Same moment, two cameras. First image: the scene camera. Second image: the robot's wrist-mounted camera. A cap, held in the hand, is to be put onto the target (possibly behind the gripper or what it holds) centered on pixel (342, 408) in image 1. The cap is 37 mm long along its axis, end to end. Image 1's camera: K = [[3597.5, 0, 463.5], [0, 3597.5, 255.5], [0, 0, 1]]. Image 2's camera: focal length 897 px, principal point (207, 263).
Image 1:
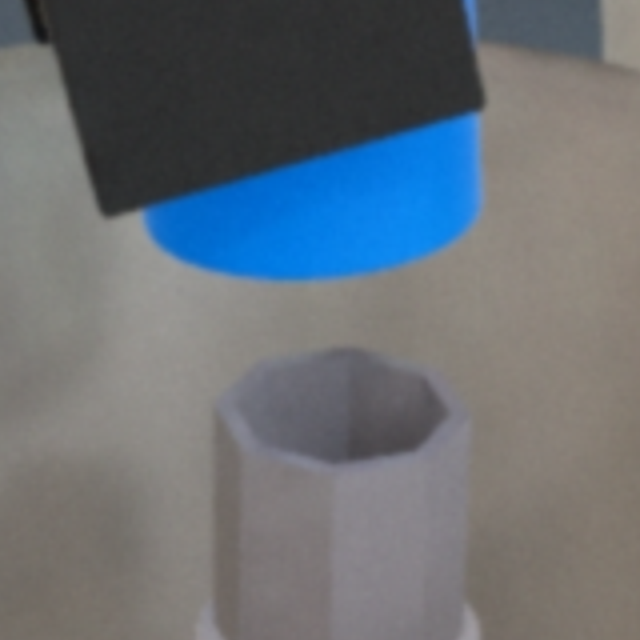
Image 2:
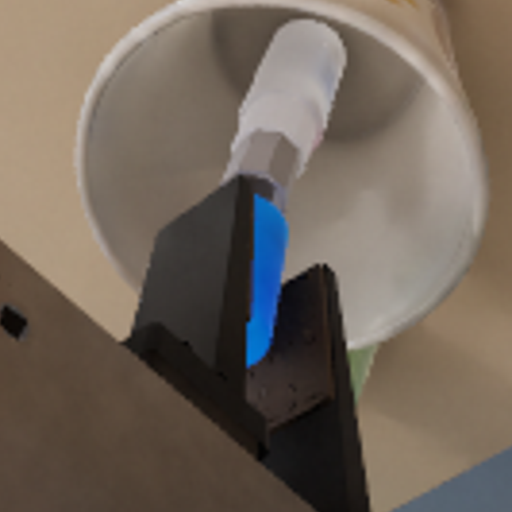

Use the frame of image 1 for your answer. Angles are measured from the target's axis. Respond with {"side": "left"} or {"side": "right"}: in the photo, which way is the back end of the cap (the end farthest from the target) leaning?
{"side": "left"}
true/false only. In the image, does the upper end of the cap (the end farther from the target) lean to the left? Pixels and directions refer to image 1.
true
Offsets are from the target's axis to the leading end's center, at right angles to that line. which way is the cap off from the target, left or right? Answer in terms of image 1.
left
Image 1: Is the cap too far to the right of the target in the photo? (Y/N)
N
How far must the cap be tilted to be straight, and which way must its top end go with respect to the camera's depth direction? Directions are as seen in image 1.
3.0 degrees, top end toward the camera
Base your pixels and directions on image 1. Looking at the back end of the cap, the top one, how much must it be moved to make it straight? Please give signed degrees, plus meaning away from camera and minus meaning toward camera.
-3.0°
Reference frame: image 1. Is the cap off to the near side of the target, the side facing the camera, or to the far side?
near
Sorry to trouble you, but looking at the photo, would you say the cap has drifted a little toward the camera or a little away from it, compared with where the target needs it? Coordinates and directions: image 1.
toward
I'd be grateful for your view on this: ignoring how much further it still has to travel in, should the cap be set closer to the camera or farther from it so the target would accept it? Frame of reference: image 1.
farther
